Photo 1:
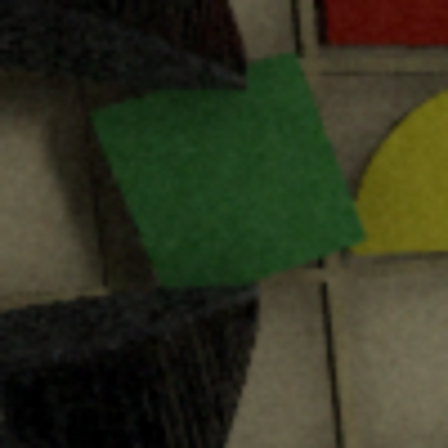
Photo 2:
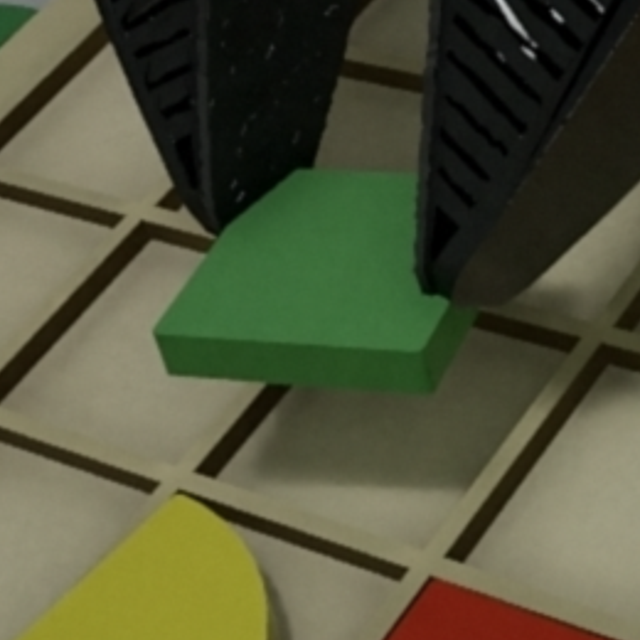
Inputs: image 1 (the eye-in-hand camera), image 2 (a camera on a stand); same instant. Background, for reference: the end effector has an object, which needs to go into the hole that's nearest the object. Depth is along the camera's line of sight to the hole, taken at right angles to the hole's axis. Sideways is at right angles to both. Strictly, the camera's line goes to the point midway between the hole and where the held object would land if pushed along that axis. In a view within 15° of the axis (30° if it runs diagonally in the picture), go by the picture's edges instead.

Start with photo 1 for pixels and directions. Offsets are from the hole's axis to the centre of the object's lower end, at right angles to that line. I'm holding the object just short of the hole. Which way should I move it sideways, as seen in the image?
Right.

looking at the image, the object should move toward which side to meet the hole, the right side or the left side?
the right side

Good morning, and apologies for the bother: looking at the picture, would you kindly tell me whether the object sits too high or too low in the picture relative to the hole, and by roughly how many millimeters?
Too low, by 1 mm

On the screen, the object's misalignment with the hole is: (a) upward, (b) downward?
(b) downward

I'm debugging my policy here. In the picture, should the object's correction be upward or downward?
Upward

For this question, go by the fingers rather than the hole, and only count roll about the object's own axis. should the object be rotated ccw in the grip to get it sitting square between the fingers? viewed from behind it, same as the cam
no

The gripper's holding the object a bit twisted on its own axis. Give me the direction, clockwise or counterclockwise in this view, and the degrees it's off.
Counterclockwise, 18°

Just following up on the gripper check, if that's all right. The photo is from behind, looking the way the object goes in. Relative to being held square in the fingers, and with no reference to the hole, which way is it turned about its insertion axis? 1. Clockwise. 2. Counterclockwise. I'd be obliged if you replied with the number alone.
2

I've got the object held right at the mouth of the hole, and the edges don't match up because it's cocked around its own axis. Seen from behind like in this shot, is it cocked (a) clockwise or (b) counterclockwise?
b

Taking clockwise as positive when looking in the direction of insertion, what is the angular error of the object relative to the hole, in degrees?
-16°

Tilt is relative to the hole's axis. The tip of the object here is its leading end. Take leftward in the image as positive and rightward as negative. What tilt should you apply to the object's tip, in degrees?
9°
